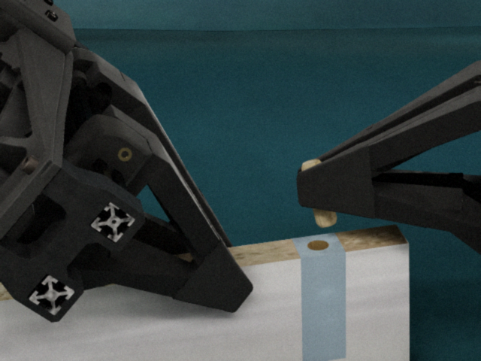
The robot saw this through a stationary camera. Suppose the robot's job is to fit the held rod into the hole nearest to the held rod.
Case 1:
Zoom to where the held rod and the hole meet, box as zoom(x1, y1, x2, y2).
zoom(270, 150, 400, 280)
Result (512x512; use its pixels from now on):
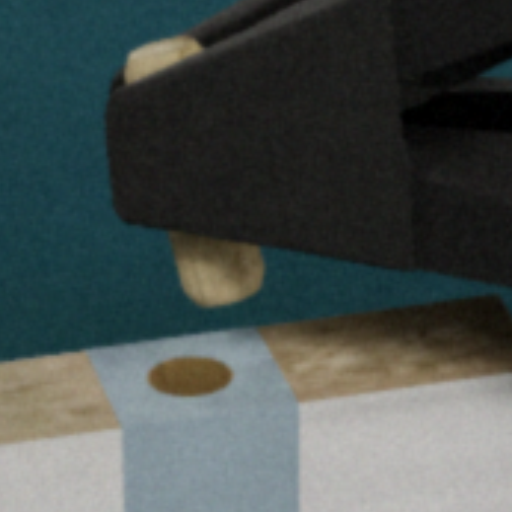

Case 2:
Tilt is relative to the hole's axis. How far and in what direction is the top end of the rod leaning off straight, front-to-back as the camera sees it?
11° away from the camera

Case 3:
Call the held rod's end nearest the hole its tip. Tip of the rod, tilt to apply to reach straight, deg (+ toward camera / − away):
-11°

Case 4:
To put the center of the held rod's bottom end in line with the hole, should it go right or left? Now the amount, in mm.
Left, 4.0 mm

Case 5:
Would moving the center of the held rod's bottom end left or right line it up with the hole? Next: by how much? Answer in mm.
Left, 4.0 mm

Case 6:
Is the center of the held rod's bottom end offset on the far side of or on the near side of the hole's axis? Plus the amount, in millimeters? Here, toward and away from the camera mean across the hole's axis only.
Far side, 7.5 mm

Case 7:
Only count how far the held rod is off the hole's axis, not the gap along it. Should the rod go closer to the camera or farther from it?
Closer

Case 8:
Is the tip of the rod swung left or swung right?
It's swung right.

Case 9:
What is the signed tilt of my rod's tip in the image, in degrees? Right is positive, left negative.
12°
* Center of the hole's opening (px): (189, 376)
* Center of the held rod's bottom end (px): (228, 293)
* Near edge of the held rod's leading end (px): (227, 306)
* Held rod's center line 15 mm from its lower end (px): (187, 145)
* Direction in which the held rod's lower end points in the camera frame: [0.27, 0.93, 0.23]
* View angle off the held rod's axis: 74°
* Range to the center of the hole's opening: 54.2 cm
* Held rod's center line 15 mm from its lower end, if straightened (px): (221, 151)
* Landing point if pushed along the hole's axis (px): (230, 337)
